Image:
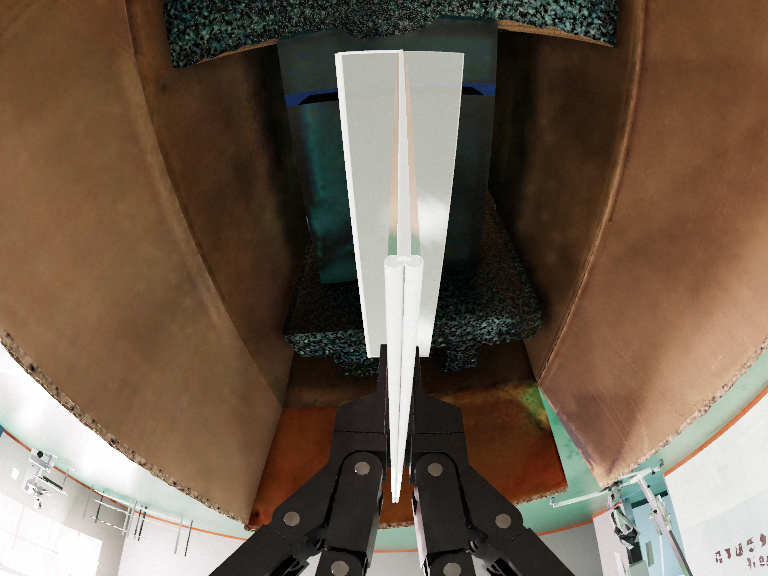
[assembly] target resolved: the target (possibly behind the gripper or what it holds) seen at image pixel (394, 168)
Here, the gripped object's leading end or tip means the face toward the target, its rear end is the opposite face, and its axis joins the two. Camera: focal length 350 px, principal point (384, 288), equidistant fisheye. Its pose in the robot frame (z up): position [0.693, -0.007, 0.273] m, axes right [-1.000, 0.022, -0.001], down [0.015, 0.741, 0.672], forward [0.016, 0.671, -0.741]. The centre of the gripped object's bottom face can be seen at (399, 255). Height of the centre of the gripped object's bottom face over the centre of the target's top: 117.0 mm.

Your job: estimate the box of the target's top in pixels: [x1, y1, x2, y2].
[274, 21, 498, 283]
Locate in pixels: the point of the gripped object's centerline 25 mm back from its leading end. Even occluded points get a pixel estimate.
(400, 292)
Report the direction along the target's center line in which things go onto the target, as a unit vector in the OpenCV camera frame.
[0.00, -0.67, 0.74]
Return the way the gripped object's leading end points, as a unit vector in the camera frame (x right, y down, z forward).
[0.01, -0.76, 0.66]
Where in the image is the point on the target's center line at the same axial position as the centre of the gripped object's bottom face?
(399, 256)
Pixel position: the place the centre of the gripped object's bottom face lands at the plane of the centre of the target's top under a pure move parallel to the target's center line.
(394, 167)
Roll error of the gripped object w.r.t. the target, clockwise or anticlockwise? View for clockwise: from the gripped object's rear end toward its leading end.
Clockwise
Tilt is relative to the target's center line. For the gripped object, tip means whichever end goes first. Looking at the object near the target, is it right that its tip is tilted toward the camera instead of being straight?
Yes
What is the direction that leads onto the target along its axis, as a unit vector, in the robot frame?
[0.00, 0.00, -1.00]
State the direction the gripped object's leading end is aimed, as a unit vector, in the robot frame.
[-0.02, -0.12, -0.99]
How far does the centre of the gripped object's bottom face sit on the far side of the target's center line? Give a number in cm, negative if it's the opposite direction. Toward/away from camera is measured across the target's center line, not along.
0.0
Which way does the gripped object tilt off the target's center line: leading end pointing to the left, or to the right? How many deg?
Right, 1°
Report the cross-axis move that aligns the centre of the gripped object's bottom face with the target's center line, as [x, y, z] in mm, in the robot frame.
[0.0, 0.3, 0.0]
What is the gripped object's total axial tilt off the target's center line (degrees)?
7°
